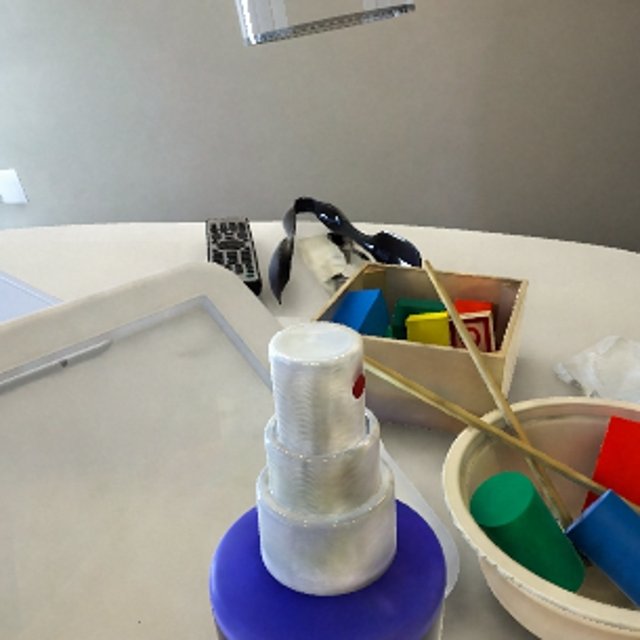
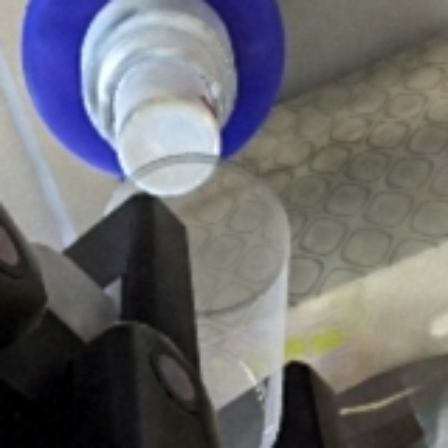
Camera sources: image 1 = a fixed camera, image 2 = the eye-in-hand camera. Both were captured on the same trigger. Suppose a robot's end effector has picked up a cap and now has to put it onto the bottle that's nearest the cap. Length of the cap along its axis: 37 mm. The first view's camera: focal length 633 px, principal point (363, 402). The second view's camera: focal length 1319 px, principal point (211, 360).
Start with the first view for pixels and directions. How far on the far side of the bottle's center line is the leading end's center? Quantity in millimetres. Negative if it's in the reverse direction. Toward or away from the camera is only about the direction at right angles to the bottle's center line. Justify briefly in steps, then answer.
The first view: leading end at (329, 28), bottle at (316, 339)
The second view: leading end at (195, 238), bottle at (169, 148)
Let g be the gap along the axis, d the offset away from the first view's camera, and s the offset to the right in the first view
s ≈ 3.8 mm
In the first view it looks 41.1 mm out along the axis: 0.9 g + 0.44 d - 0.01 s = 41.1
In the second view it looks 1.4 mm across the axis (right is positive): -0.8 d + 0.61 s = 1.4
Solving: g = 45.1 mm, d = 1.1 mm
=> 1.1
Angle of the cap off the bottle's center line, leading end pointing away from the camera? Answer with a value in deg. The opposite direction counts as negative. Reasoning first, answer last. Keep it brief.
If it were straight, the cap would be seen about 88° from end-on
It's seen about 91° from end-on
Its rear end leans 91 - 88 = 3° away from the camera, so its leading end points toward the camera
=> -3
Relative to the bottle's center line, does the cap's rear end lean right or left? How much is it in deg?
left, 10°
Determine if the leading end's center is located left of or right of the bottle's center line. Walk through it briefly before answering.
Leading end at (329, 28), bottle at (316, 339)
Gap along the axis ≈ 45.4 mm
Pushed straight on, it lands at (338, 336)
Its miss has a component of 22.6 px right
Scale that way ≈ 5.87 px/mm
Offset = 22.6 / 5.87 = 3.9 mm
=> right
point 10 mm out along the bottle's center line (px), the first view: (313, 283)
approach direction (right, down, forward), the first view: [0.00, 0.85, 0.53]
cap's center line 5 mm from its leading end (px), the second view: (193, 258)
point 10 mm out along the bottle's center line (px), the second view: (173, 170)
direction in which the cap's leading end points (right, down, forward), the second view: [0.05, -0.57, 0.82]
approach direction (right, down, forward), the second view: [-0.08, -0.47, 0.88]
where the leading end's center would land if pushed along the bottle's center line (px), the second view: (175, 123)
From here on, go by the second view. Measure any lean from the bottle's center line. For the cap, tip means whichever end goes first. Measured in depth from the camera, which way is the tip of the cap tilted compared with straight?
Toward the camera
